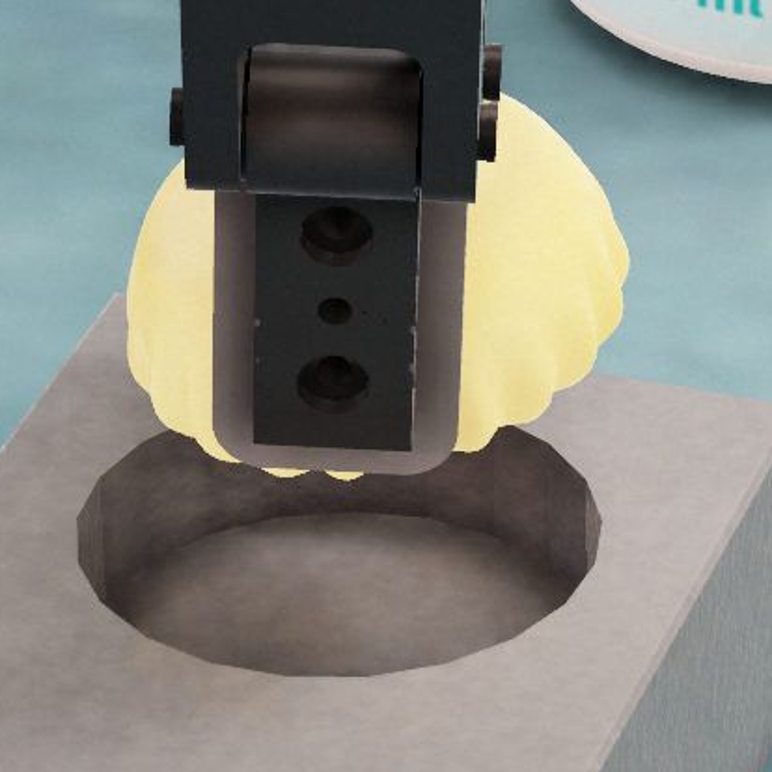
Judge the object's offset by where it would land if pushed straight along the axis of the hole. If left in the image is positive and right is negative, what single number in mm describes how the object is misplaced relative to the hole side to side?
-5 mm
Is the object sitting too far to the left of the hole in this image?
No
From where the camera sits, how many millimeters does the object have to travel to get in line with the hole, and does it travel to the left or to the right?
5 mm, to the left
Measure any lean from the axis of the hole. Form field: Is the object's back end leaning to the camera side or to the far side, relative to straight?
The back end leans 4° to the camera side.
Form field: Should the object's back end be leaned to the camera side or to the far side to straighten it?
The back end should be leaned 4° to the far side.
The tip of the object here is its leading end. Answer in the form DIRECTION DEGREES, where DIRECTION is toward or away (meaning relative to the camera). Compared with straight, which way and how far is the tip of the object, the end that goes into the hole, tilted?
away 4
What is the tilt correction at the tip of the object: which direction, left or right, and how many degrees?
Left, 10°
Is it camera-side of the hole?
No.
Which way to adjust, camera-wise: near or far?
Near.
